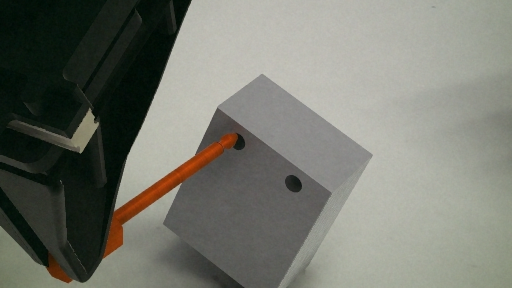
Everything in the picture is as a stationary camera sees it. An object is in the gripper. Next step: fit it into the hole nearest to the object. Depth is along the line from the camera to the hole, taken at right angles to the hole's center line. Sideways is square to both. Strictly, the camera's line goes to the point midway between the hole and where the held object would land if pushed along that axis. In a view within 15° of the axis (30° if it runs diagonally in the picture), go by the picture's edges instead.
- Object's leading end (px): (235, 135)
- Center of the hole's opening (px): (236, 141)
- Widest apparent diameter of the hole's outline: 19 px
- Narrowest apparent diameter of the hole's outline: 14 px
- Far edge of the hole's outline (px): (231, 145)
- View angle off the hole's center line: 42°
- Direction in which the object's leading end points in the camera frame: [0.53, -0.39, 0.75]
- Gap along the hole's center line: 2 mm
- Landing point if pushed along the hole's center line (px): (238, 134)
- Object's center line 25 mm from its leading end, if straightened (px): (197, 165)
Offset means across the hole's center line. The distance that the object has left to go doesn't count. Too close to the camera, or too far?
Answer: Too close.
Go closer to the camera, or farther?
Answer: Farther.
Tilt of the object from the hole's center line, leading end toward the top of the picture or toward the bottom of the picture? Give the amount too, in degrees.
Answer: 2° down
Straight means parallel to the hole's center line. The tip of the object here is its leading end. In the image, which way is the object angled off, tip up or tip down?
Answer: Tip down
